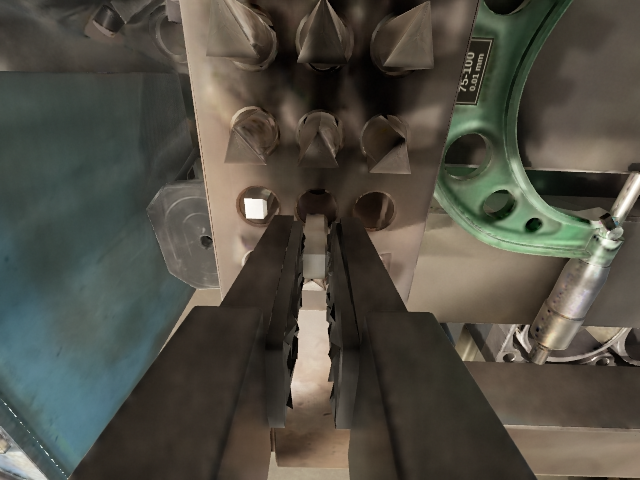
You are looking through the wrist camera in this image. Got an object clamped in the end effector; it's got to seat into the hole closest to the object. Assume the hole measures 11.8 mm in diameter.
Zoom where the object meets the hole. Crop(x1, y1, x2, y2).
crop(250, 160, 380, 290)
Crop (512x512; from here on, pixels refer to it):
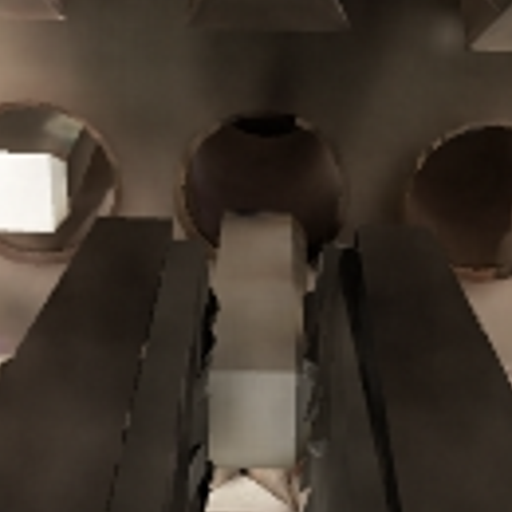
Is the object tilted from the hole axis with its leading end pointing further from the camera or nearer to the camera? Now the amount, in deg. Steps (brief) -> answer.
If it were straight, the object would be seen about 26° from end-on
It's seen about 21° from end-on
Its back end leans 26 - 21 = 5° nearer to the camera, so its leading end points further from the camera
Answer: 5° further
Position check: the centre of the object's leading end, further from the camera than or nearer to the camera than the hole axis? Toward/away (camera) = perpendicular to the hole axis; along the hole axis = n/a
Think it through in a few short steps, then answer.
Leading end at (263, 248), hole at (262, 195)
Gap along the axis ≈ 0.9 mm
Pushed straight in, it lands at (263, 243)
Its miss has a component of 47.9 px further from the camera
Scale that way ≈ 12.2 px/mm
Offset = 47.9 / 12.2 = 3.9 mm
Answer: further
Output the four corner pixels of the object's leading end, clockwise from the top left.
(223, 210), (304, 211), (302, 286), (224, 285)
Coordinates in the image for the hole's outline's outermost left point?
(180, 191)
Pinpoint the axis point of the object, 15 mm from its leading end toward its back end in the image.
(261, 332)
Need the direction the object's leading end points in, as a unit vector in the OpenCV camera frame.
[0.00, -0.40, 0.91]
